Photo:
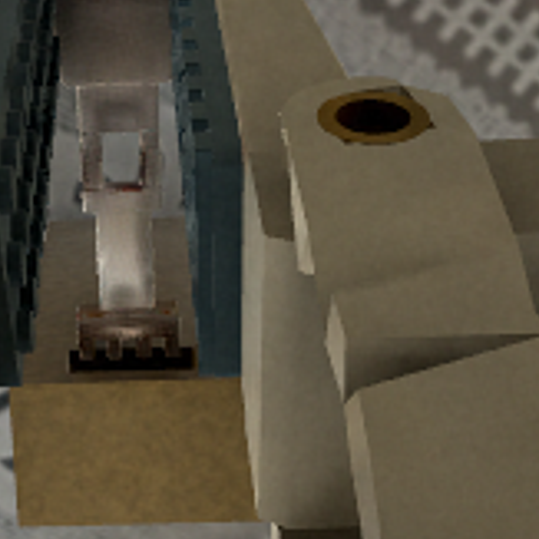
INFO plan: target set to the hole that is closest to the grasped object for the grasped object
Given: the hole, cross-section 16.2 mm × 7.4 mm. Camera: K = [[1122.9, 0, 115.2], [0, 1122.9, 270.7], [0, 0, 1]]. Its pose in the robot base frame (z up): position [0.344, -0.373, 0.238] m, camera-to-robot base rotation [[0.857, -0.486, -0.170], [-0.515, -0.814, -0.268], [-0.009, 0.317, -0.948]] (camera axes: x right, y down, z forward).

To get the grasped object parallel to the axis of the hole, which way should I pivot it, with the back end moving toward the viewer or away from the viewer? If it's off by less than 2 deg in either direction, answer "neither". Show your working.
Leading end at [129, 353]
30 mm back along its center line: [119, 123]
If it were straight, that would be at [121, 115]
The difference has a component of 6.0 px toward the viewer
At about 1.64 px/mm, that's 6.0 / 1.64 = 3.7 mm
Its back end leans asin(3.7 / 30) = 7° that way, so its leading end points away from the viewer
=> Away

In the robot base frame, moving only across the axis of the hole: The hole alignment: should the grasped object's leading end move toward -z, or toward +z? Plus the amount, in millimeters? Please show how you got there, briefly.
Move to the right ≈ 0.1 mm, along [0.87, -0.48, -0.01]
Move away from the viewer ≈ 0.2 mm, along [-0.01, 0.00, -1.00]
z: 0.1 × -0.01 + 0.2 × -1.0 = -0.2 mm
=> -z, 0.2 mm

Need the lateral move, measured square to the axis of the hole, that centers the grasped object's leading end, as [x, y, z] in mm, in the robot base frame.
[0.1, -0.1, -0.2]

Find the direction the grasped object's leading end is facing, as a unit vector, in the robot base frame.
[-0.47, -0.87, -0.12]
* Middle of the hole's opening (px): [131, 359]
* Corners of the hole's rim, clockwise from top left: [68, 349], [193, 346], [197, 369], [65, 372]
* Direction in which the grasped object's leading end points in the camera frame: [0.04, 0.90, 0.43]
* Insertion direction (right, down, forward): [0.03, 0.95, 0.32]

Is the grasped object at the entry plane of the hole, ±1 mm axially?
Yes
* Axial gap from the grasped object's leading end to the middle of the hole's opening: 0.9 mm
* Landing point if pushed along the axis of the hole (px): [129, 359]
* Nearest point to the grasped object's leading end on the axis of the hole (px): [130, 352]
